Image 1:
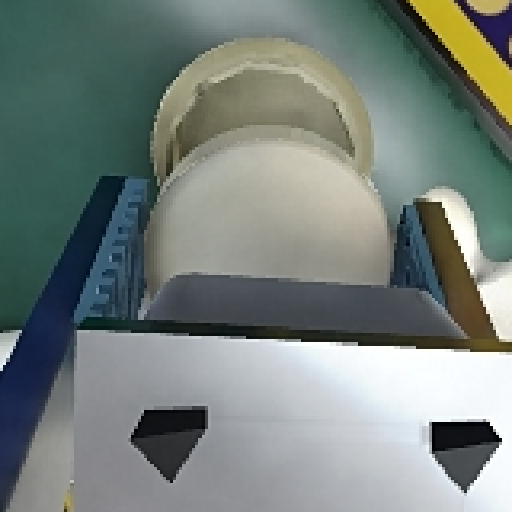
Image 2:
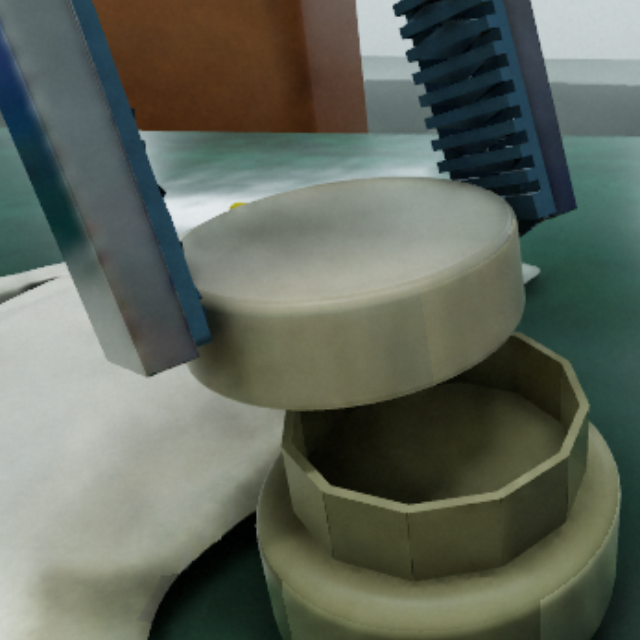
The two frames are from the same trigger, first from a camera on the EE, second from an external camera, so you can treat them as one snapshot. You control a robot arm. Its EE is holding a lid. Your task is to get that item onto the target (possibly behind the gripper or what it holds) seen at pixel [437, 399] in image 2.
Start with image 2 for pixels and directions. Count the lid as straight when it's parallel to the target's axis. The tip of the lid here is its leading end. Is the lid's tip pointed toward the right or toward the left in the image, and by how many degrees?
Toward the right, 3°

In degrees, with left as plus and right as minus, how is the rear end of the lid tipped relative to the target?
+3°

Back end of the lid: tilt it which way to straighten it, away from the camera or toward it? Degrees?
Toward the camera, 3°

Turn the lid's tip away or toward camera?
away

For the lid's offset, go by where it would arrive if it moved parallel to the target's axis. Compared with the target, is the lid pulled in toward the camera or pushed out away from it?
Pushed out

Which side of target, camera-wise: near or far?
Far.

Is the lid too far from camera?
Yes

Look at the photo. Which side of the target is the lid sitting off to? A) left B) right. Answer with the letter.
A

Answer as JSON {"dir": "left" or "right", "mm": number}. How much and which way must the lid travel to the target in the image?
{"dir": "right", "mm": 10}

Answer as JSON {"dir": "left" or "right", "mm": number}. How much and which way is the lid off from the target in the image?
{"dir": "left", "mm": 10}
